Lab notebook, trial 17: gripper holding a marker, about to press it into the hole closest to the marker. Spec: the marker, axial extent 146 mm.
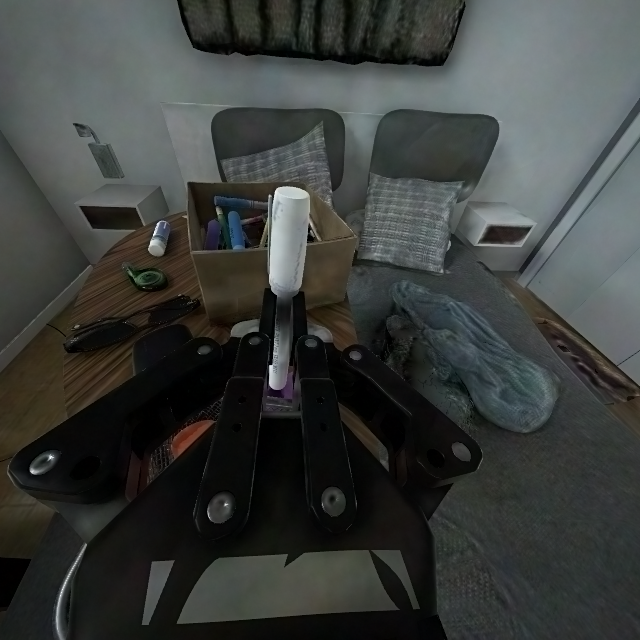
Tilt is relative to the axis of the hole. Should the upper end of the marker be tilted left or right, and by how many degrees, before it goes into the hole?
Left, 3 degrees
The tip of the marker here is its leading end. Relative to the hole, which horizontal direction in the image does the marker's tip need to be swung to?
Right
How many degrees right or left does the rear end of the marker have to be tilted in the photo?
3° left.
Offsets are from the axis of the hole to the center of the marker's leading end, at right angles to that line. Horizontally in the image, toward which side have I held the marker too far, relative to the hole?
The right.
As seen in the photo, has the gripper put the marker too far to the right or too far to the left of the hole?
It has put it too far to the right.
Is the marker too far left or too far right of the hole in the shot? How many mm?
Right, 1.6 mm
